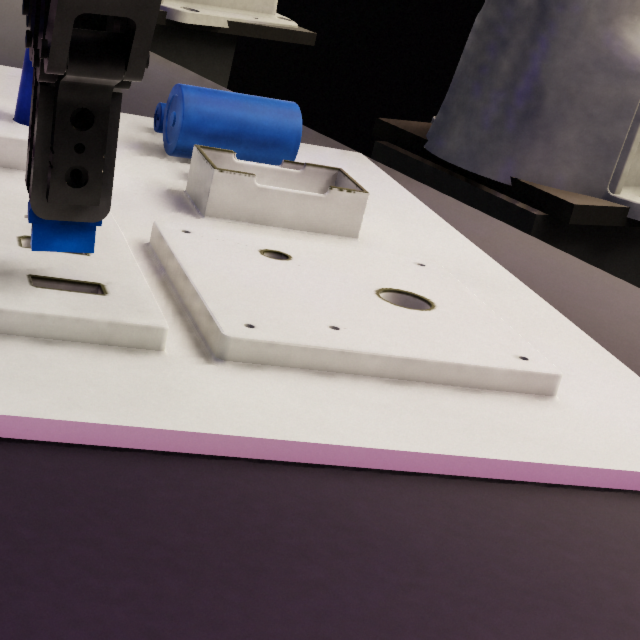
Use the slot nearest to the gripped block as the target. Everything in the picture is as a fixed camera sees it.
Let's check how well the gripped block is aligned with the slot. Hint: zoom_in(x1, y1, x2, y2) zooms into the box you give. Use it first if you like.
zoom_in(0, 200, 160, 360)
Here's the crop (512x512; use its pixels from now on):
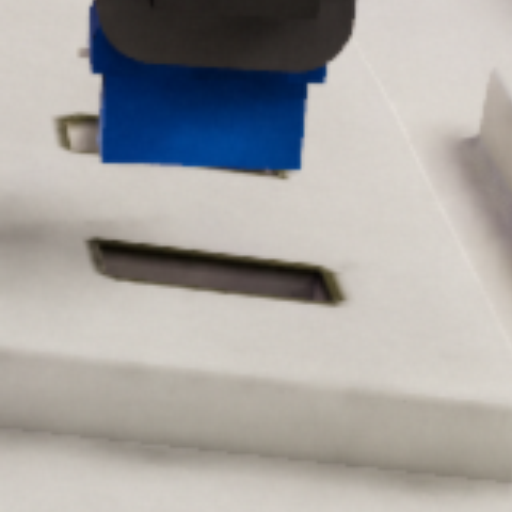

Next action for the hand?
Swing the gripped block's top 5 degrees right, pivoting on its lower end. Move the gripped block 3.3 mm right and 2.6 mm toward the camera. Then guide it straight in.

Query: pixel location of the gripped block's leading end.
(198, 155)

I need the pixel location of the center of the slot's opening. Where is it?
(215, 271)

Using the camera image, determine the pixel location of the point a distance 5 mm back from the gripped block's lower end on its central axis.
(202, 102)

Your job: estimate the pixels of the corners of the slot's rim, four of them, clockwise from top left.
(97, 242), (319, 269), (333, 301), (108, 274)

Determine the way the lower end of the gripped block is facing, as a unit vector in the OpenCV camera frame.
[-0.14, 0.93, 0.34]

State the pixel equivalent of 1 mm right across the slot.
11.3

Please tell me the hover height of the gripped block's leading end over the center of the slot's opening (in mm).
9.7 mm

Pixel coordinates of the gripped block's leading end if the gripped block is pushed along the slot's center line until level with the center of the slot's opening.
(180, 256)
